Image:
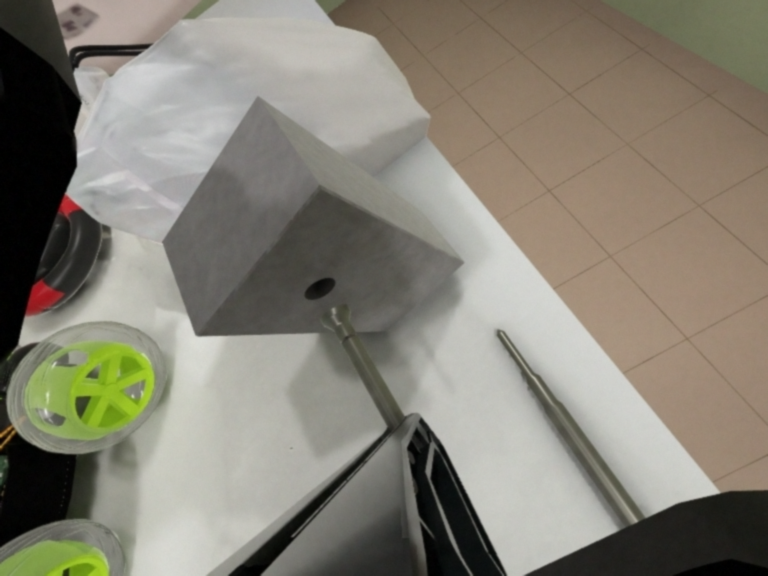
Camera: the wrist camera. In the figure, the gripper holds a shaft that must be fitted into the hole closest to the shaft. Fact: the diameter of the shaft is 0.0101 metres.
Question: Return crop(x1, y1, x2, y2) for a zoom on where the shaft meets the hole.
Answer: crop(270, 220, 430, 380)
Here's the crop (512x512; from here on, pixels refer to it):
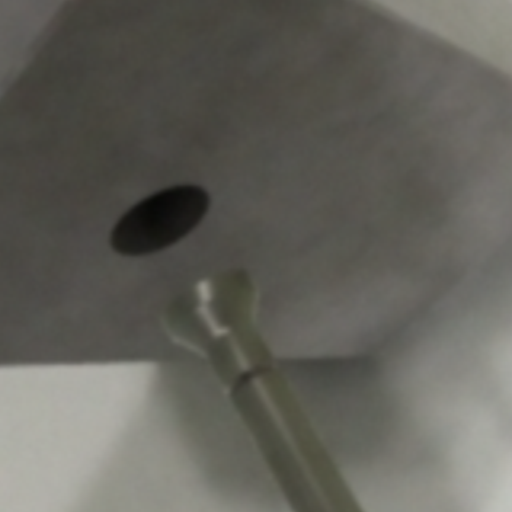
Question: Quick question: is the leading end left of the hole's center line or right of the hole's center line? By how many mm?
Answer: 0.0 mm
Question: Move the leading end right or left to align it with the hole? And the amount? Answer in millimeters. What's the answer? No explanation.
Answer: 0.0 mm
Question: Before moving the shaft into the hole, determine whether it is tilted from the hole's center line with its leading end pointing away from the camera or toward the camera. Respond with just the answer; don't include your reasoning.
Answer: toward
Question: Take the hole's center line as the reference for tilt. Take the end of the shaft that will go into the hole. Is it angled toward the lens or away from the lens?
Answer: Toward the lens
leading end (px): (203, 293)
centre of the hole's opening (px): (161, 221)
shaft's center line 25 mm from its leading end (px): (326, 508)
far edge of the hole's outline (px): (173, 243)
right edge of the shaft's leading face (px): (246, 268)
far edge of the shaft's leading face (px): (210, 305)
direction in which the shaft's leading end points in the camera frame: [-0.52, -0.81, 0.28]
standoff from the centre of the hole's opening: 9.7 mm
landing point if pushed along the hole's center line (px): (161, 221)
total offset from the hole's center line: 0.1 mm
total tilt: 7°
